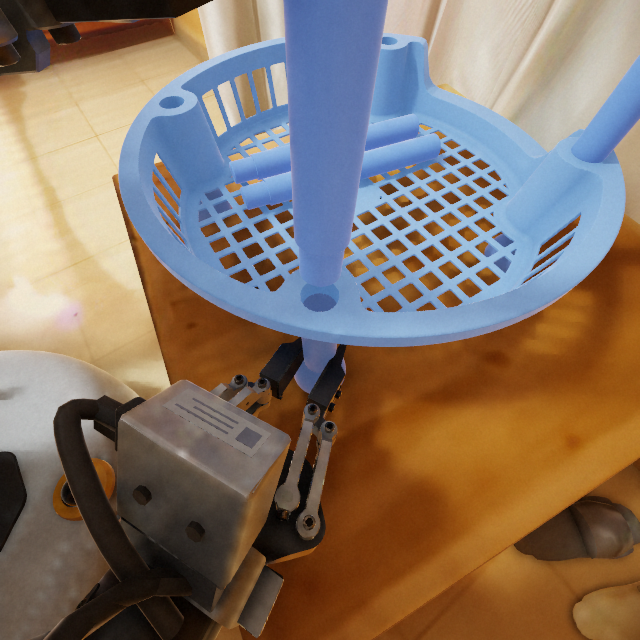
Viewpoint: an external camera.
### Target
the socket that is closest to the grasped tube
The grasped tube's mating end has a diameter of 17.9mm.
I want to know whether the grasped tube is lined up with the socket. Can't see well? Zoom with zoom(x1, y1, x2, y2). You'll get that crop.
zoom(140, 60, 420, 340)
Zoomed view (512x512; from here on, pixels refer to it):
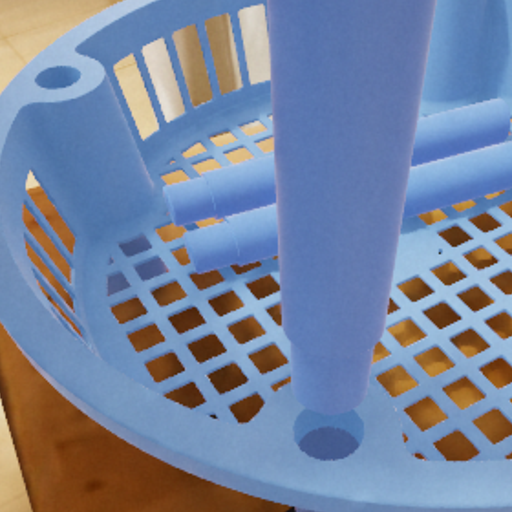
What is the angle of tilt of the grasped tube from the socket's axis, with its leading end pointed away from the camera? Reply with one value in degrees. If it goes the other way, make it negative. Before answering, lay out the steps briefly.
If it were straight, the grasped tube would be seen about 39° from end-on
It's seen about 42° from end-on
Its tail end leans 42 - 39 = 3° away from the camera, so its leading end points towards the camera
Final answer: -3
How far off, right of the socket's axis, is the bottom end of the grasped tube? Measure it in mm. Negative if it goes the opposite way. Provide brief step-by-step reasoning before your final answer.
Leading end at (329, 387), socket at (328, 429)
Gap along the axis ≈ 18.5 mm
Pushed straight in, it lands at (329, 431)
Its miss has a component of 0.8 px right
Scale that way ≈ 3.79 px/mm
Offset = 0.8 / 3.79 = 0.2 mm
Final answer: 0.2
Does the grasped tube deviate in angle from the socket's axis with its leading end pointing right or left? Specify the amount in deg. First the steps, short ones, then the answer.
Leading end at (329, 387)
50 mm back along its center line: (341, 176)
If it were straight, that would be at (330, 186)
The difference has a component of 10.9 px right
At about 6.33 px/mm, that's 10.9 / 6.33 = 1.7 mm
Its tail end leans asin(1.7 / 50) = 2° that way, so its leading end points left
Final answer: 2 deg left
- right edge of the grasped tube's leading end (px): (368, 388)
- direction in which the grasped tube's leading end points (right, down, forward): [-0.04, 0.54, 0.84]
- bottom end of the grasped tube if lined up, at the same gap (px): (328, 385)
